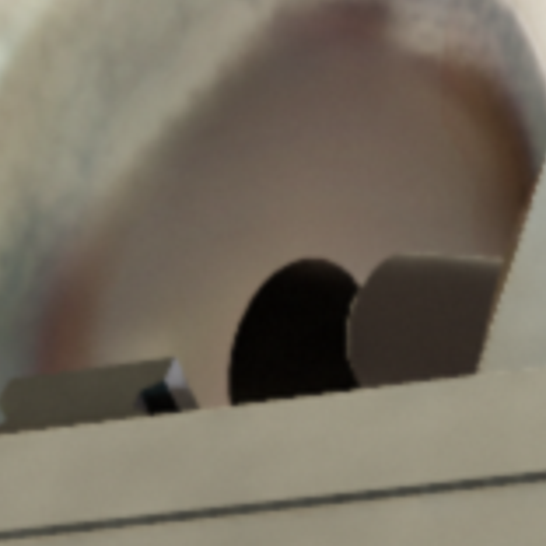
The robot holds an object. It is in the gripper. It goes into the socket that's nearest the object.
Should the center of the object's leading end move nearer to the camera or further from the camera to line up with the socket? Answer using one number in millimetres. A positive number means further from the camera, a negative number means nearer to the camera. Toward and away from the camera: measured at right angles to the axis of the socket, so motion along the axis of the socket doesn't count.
2
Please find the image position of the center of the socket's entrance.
[304, 366]
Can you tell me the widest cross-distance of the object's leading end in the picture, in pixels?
157
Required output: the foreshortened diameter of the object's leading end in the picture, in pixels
101
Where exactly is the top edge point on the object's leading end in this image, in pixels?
[408, 250]
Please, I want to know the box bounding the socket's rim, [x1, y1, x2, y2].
[227, 257, 375, 473]
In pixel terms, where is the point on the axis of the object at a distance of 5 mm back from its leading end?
[434, 335]
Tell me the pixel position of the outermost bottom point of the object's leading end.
[379, 406]
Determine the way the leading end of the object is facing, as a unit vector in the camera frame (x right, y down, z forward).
[-0.79, -0.12, 0.60]
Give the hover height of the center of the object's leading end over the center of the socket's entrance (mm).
12
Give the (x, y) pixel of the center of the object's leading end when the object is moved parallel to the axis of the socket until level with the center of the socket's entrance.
[298, 313]
